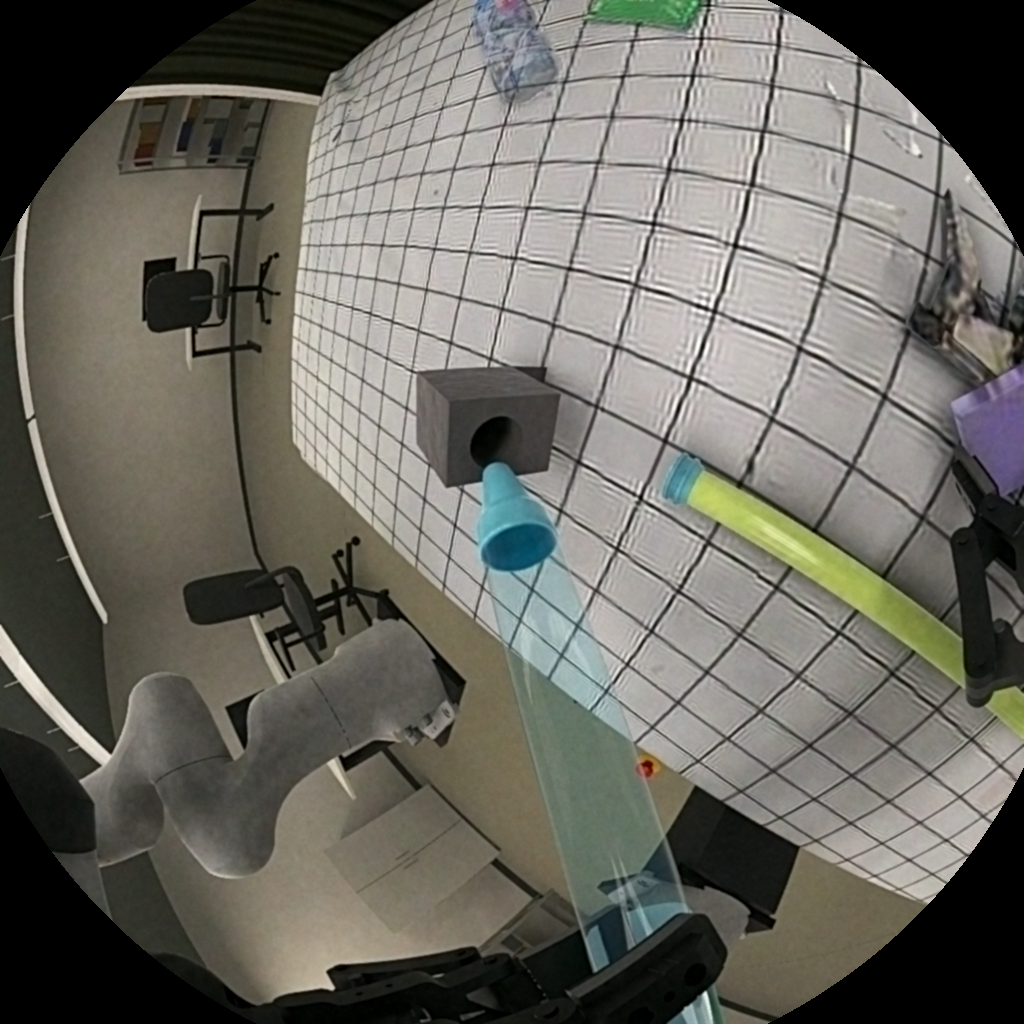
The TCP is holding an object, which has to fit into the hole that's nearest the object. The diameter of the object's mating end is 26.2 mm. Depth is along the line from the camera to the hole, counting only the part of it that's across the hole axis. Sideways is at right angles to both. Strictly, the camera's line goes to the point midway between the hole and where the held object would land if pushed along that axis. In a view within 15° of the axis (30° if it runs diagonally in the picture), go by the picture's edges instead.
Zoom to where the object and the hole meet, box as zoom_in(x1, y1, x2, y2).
zoom_in(360, 320, 700, 660)
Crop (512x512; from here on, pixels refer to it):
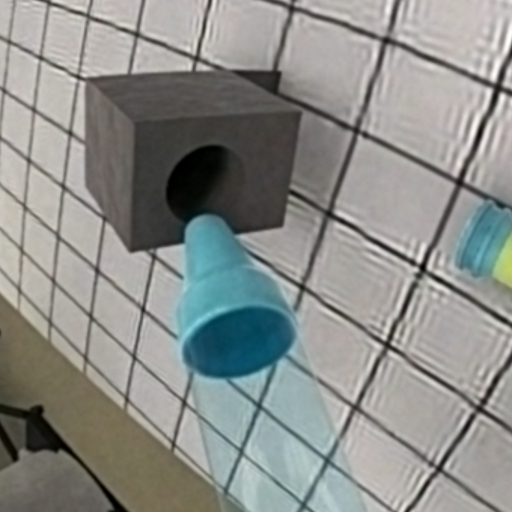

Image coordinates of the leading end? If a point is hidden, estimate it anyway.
(205, 228)

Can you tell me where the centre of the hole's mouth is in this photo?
(206, 185)

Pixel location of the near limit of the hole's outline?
(181, 158)

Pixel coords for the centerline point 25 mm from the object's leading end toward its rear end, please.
(223, 286)

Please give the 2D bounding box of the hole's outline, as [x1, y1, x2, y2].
[165, 144, 245, 224]

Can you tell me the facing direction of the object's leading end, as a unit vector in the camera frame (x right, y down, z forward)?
[-0.23, -0.72, 0.66]

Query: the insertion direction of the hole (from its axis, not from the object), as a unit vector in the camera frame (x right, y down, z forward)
[-0.46, -0.54, 0.71]

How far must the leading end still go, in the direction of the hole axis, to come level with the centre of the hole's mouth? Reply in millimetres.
8.6 mm

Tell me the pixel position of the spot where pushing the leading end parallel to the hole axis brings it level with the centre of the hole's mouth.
(193, 215)

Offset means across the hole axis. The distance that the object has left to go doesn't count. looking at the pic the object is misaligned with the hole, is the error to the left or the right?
to the left

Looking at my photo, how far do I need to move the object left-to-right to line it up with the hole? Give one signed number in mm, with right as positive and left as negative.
+9.5 mm

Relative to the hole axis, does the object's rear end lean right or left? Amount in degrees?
left, 17°

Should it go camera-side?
Yes.
